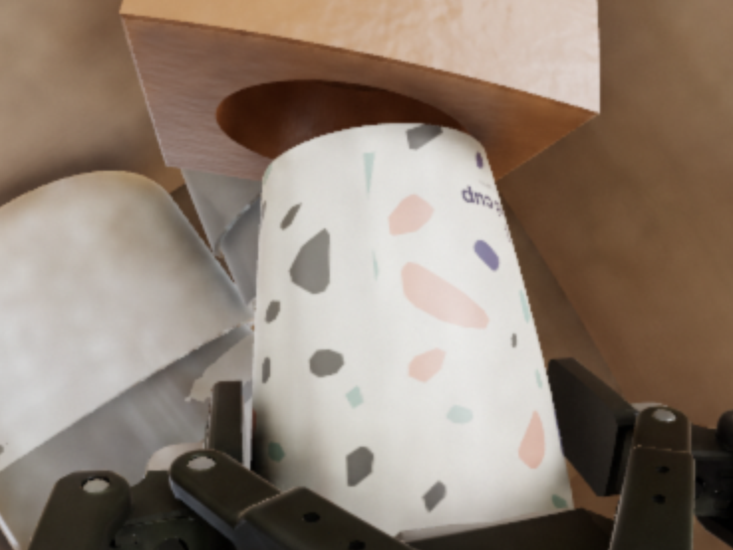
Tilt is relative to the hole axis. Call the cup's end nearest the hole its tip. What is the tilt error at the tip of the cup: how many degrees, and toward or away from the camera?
5° away from the camera
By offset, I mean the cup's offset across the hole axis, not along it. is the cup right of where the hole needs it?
yes
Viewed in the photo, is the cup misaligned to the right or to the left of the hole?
Right
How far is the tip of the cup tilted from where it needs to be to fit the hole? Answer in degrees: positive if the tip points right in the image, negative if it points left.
-13°
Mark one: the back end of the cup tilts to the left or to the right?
right
